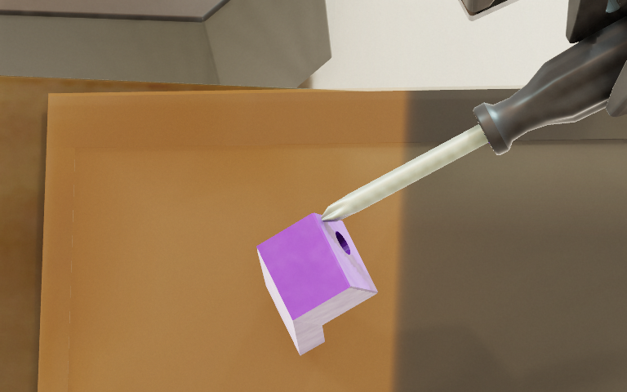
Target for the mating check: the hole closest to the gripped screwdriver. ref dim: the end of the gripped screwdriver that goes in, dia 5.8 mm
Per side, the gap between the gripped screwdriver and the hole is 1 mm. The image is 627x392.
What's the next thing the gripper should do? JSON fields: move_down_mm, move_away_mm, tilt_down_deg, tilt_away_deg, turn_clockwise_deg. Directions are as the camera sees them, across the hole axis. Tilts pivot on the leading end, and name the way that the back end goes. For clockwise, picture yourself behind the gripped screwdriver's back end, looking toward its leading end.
{"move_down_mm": 8.8, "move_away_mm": 7.6, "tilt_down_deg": -3, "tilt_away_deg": -9, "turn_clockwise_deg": 0}

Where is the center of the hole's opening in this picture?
x=343, y=242

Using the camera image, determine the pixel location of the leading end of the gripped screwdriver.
x=322, y=219

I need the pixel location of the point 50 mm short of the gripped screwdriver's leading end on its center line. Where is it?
x=477, y=136

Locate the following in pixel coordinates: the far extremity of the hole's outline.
x=346, y=241

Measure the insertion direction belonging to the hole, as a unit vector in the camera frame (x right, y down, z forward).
[-0.83, 0.50, 0.26]

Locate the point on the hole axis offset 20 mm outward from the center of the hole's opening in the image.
x=401, y=208

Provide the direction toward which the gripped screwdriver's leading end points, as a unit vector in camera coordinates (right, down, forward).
[-0.88, 0.47, 0.11]

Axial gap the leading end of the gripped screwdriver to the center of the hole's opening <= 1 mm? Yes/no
Yes

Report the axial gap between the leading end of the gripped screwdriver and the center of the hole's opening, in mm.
0.2 mm

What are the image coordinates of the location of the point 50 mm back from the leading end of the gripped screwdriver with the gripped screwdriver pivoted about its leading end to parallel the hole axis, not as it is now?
x=471, y=131

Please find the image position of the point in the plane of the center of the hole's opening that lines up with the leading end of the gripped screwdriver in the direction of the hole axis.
x=321, y=220
